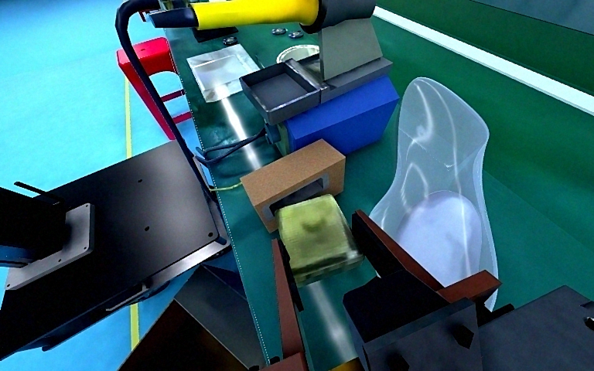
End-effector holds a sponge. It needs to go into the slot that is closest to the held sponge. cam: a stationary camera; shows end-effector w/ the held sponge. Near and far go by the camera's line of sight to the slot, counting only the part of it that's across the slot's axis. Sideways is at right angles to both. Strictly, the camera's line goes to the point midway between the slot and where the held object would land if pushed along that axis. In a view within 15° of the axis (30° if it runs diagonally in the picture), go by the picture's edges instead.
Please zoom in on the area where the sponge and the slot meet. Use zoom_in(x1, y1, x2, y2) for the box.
zoom_in(250, 140, 380, 270)
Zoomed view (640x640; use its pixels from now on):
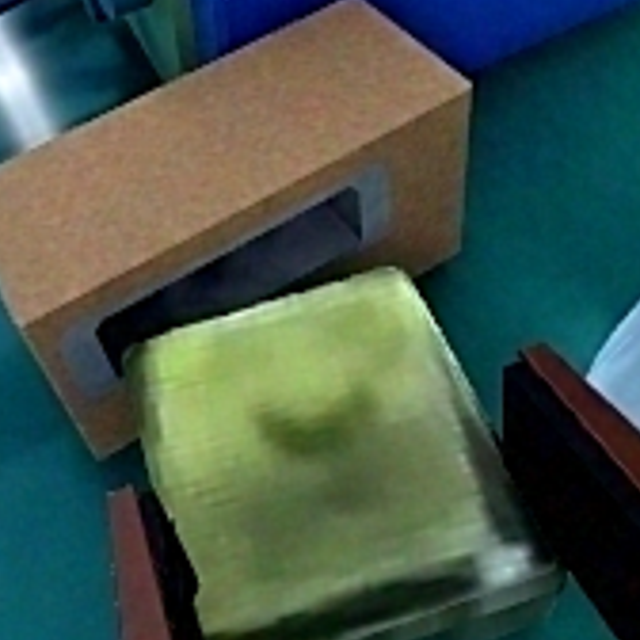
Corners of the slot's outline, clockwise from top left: (91, 325), (358, 181), (362, 242), (117, 379)
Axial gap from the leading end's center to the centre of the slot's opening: 10 mm

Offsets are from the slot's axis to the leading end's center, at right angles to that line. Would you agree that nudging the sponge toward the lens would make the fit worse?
No

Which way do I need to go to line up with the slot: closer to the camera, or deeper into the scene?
Closer to the camera.
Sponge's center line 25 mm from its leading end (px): (307, 432)
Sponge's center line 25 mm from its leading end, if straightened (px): (336, 419)
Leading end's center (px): (264, 322)
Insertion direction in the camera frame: [-0.49, -0.61, 0.63]
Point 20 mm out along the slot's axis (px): (290, 351)

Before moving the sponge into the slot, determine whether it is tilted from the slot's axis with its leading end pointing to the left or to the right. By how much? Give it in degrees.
12.5 degrees right
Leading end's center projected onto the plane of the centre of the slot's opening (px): (238, 288)
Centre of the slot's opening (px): (237, 280)

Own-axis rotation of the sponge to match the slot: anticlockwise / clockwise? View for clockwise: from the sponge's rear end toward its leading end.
Anticlockwise
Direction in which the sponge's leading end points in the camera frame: [-0.28, -0.69, 0.67]
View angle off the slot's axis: 54.4 degrees
